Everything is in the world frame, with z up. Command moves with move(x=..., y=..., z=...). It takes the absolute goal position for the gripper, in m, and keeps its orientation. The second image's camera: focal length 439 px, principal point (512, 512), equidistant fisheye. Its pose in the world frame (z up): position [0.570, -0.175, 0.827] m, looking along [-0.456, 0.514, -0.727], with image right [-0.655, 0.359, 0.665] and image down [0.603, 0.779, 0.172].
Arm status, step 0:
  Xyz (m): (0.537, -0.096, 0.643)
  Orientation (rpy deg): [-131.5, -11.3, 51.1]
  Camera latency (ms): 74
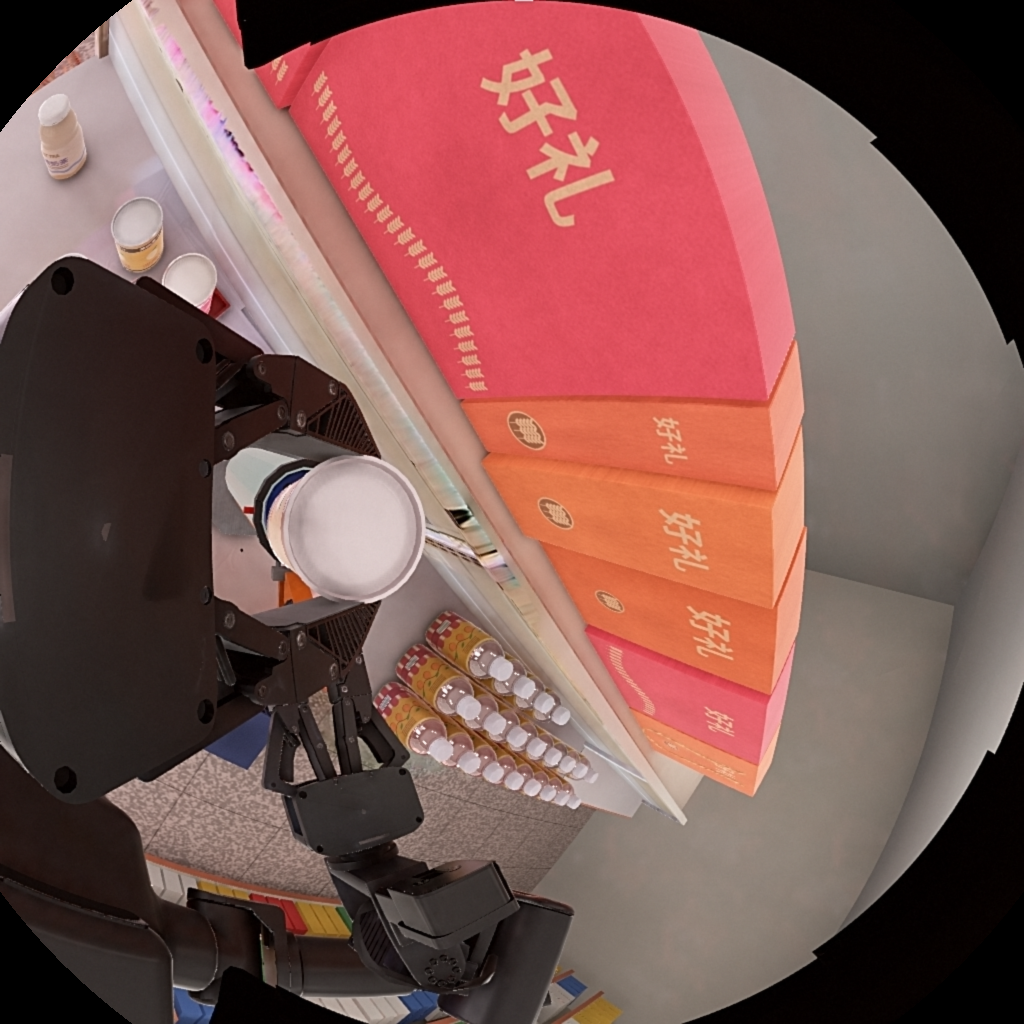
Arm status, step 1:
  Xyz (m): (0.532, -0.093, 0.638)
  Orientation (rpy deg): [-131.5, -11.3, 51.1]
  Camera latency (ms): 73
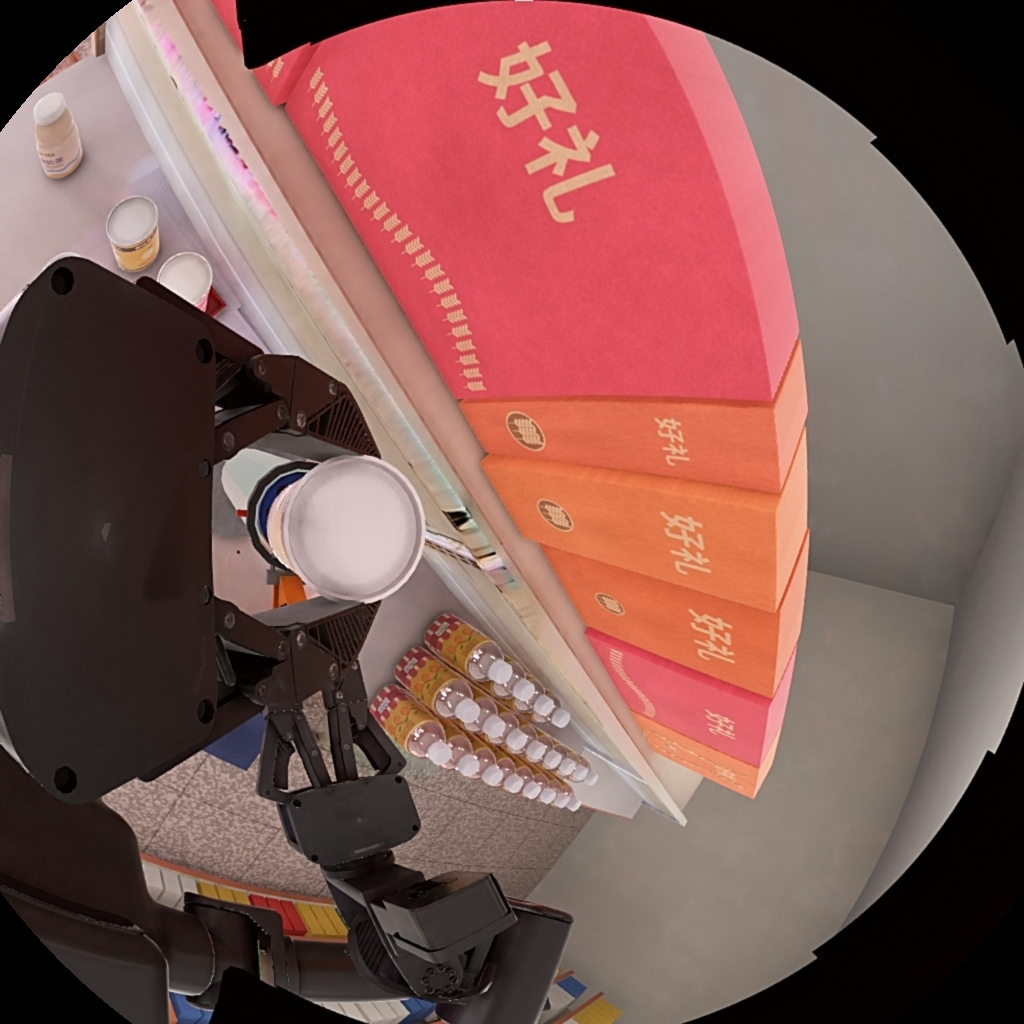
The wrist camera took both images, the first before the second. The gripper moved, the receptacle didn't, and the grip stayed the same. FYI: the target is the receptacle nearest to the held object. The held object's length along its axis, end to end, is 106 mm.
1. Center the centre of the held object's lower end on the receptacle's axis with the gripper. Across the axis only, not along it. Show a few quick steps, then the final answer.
Now at (0.532, -0.093, 0.638)
Move by (0.000, -0.001, 0.000)
x: 0.532 + 0.000 = 0.532
y: -0.093 - 0.001 = -0.094
z: 0.638 + 0.000 = 0.638
Final answer: move(x=0.532, y=-0.094, z=0.638)

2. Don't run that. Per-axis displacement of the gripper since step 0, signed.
(-0.005, 0.003, -0.005)
